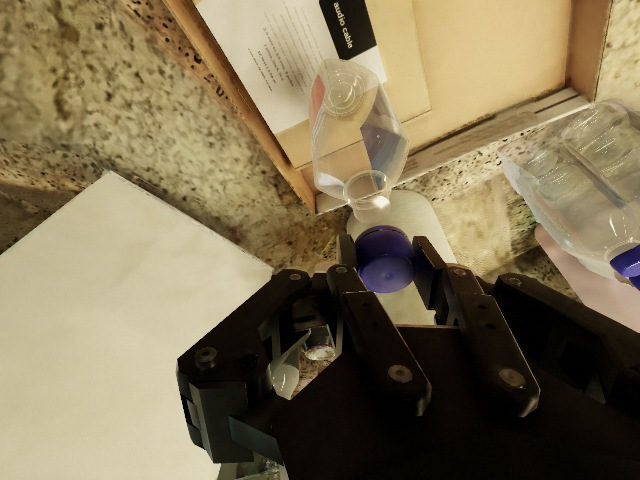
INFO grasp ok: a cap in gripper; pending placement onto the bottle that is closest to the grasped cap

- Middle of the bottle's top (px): [372, 210]
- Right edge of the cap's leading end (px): [409, 239]
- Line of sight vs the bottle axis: 43°
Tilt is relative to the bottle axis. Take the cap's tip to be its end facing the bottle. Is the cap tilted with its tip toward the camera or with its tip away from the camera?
It's tilted 8° with its tip away from the camera.
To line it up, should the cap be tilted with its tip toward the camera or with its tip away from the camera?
Tilt it 8° with its tip toward the camera.
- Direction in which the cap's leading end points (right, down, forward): [0.01, -0.65, 0.76]
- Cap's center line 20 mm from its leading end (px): [386, 273]
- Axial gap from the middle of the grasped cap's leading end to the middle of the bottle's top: 32.8 mm
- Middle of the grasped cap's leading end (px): [381, 246]
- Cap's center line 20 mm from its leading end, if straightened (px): [388, 276]
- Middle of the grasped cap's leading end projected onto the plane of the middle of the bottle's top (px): [370, 206]
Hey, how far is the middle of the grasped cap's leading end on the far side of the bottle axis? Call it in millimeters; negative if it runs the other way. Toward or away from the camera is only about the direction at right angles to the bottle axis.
-3.5
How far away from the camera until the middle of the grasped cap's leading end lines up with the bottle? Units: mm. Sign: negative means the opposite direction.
3.5
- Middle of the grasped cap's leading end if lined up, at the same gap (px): [382, 250]
